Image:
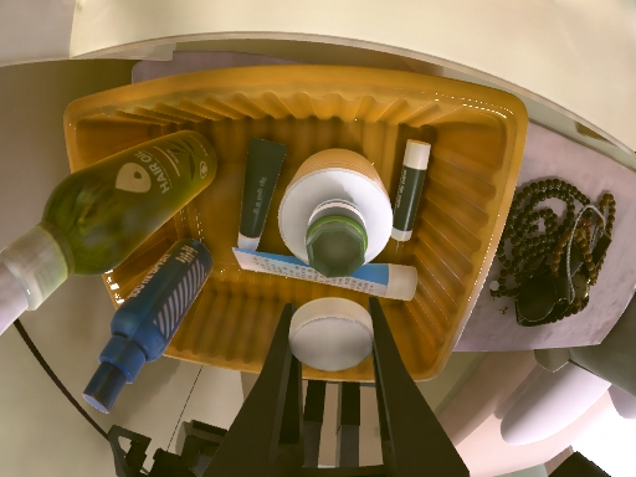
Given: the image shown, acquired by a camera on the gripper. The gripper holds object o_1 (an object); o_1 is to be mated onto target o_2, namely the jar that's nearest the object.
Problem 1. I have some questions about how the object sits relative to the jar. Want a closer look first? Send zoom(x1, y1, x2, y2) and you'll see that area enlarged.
zoom(240, 180, 420, 360)
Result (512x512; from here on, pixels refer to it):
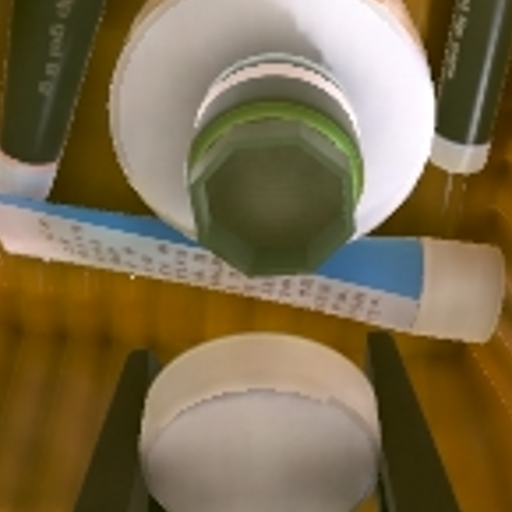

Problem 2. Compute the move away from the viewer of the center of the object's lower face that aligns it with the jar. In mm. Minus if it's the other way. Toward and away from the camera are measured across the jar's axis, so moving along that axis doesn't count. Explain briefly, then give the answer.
Leading end at [261, 421], jar at [273, 211]
Gap along the axis ≈ 28.2 mm
Pushed straight on, it lands at [269, 298]
Its miss has a component of 86.6 px away from the viewer
Scale that way ≈ 5.24 px/mm
Offset = 86.6 / 5.24 = 16.5 mm
Final answer: -16.5

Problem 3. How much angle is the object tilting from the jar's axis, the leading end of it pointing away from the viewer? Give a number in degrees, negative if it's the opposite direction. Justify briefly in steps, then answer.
Leading end at [261, 421]
10 mm back along its center line: [260, 474]
If it were straight, that would be at [257, 476]
The difference has a component of 2.1 px toward the viewer
At about 5.03 px/mm, that's 2.1 / 5.03 = 0.4 mm
Its tail end leans asin(0.4 / 10) = 2° that way, so its leading end points away from the viewer
Final answer: 2
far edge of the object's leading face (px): [255, 498]
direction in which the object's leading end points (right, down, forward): [0.04, -0.43, 0.90]
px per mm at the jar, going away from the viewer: 5.6
